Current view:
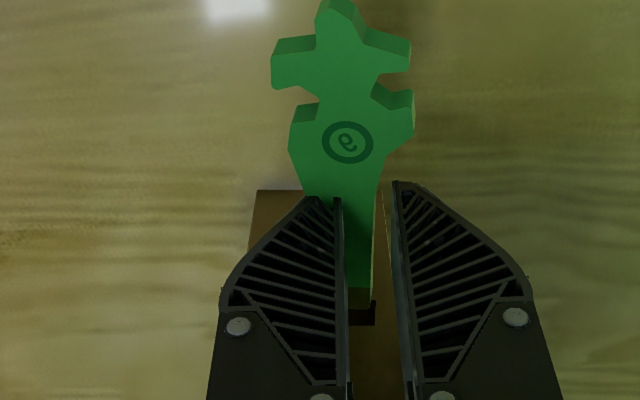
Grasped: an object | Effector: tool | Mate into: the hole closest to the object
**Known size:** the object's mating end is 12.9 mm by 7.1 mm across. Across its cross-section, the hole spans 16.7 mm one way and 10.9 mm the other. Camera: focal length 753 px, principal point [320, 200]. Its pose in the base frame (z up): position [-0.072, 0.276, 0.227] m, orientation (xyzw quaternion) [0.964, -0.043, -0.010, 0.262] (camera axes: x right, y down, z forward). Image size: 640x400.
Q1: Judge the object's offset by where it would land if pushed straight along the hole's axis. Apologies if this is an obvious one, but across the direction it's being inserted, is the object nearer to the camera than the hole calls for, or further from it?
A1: nearer

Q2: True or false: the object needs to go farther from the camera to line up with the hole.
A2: True

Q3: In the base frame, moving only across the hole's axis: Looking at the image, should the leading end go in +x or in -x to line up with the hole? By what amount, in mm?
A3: 0.2 mm +x

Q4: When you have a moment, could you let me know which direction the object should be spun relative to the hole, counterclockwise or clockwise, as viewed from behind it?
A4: Counterclockwise

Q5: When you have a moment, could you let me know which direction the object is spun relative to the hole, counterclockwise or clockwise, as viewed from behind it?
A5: Clockwise

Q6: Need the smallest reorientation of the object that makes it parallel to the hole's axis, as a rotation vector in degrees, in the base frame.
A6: [-9, 1, -1]

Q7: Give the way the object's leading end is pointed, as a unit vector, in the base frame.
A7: [-0.06, -0.98, -0.16]

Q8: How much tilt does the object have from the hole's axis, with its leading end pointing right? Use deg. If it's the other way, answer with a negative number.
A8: 1

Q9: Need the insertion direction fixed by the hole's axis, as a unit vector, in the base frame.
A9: [-0.09, -1.00, 0.00]

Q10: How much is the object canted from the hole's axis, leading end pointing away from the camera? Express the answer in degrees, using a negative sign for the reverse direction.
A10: 10

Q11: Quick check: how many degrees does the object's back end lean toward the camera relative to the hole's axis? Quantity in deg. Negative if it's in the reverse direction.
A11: 10

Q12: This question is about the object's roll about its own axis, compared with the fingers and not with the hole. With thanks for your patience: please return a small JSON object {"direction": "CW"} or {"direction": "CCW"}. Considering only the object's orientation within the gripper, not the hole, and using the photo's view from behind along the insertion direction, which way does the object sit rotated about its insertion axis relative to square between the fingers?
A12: {"direction": "CW"}

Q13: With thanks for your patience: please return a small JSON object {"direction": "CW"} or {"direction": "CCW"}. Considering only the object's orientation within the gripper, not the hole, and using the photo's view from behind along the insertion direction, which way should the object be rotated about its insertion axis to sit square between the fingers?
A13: {"direction": "CCW"}
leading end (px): [345, 300]
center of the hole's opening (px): [345, 312]
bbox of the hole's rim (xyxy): [314, 299, 378, 325]
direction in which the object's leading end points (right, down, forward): [0.03, 0.77, 0.64]
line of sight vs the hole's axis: 51 deg
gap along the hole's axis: 4.4 mm
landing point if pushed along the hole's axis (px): [345, 314]
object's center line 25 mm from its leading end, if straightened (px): [347, 220]
